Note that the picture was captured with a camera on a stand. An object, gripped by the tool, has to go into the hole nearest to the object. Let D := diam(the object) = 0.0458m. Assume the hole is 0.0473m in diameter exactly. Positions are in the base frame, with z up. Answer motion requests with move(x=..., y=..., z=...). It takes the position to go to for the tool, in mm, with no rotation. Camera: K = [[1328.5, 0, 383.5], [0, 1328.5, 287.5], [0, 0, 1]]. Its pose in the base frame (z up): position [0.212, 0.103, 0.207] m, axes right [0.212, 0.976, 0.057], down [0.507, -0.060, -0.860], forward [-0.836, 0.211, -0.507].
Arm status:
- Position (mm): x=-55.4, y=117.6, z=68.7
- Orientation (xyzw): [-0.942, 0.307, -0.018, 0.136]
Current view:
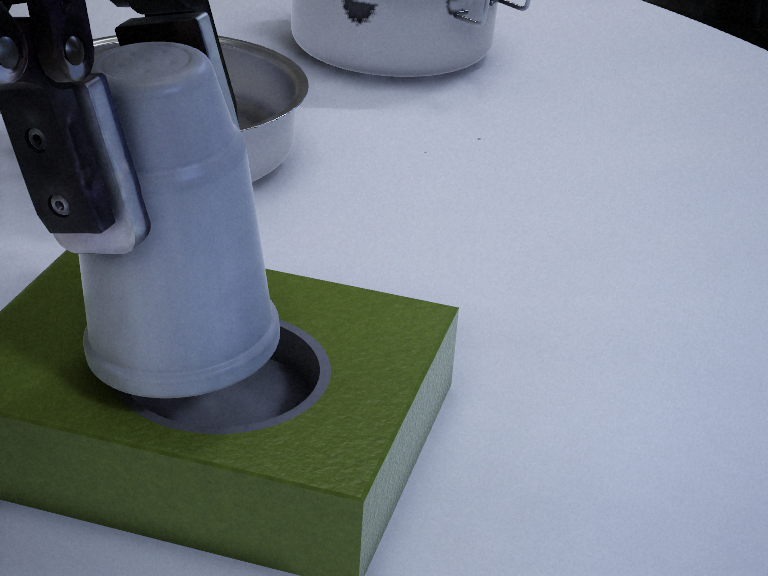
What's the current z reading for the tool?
68.7 mm
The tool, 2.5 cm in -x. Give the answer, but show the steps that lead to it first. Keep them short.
Now at x=-55.4, y=117.6, z=68.7
Move by x=-25.0, y=0.0, z=0.0
x: -55.4 - 25.0 = -80.4
y: 117.6 + 0.0 = 117.6
z: 68.7 + 0.0 = 68.7
Answer: move(x=-80.4, y=117.6, z=68.7)
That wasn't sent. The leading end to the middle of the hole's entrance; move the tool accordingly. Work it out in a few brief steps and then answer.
Now at x=-55.4, y=117.6, z=68.7
Move by x=0.3, y=8.9, z=-7.5
x: -55.4 + 0.3 = -55.1
y: 117.6 + 8.9 = 126.5
z: 68.7 - 7.5 = 61.2
Answer: move(x=-55.1, y=126.5, z=61.2)
